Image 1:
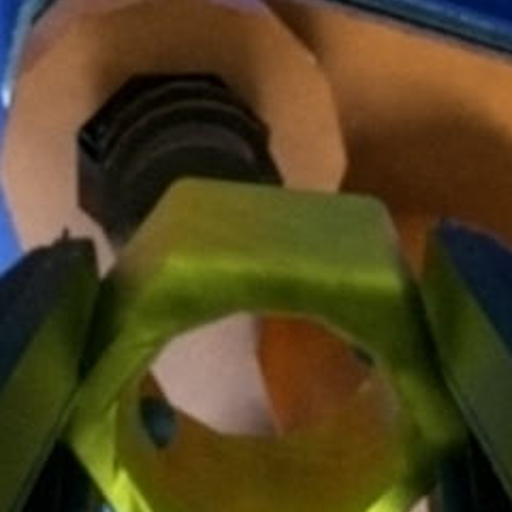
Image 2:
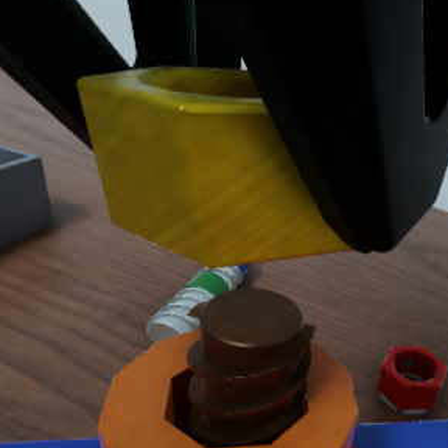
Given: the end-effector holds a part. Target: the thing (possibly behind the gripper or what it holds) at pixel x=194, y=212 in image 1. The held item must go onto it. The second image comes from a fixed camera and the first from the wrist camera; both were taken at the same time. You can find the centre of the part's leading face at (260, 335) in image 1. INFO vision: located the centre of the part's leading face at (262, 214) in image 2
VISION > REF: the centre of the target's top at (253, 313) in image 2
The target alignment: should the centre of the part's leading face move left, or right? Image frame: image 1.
left
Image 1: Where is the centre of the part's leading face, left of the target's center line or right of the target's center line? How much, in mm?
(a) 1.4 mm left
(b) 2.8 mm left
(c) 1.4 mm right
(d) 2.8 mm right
d
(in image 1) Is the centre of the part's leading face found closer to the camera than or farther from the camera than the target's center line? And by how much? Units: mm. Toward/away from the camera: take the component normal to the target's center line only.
4.7 mm farther
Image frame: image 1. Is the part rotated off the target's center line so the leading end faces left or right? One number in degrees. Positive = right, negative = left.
9
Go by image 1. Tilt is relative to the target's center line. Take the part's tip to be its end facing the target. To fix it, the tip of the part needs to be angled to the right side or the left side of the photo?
It needs to be angled to the left side.
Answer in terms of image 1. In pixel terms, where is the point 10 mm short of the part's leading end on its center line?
(261, 395)
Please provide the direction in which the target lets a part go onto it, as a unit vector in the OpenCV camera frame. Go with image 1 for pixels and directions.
[-0.21, -0.39, 0.90]
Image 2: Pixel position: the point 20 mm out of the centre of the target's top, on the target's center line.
(259, 200)
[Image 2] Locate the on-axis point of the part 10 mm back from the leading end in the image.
(255, 136)
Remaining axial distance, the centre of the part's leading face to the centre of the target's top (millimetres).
20.4 mm
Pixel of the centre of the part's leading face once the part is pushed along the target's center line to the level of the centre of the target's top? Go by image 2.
(255, 334)
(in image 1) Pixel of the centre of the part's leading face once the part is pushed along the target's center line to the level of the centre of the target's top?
(231, 243)
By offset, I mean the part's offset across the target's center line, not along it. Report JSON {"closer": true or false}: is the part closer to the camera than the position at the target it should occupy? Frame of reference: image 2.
{"closer": true}
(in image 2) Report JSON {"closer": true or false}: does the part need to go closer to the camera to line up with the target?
{"closer": false}
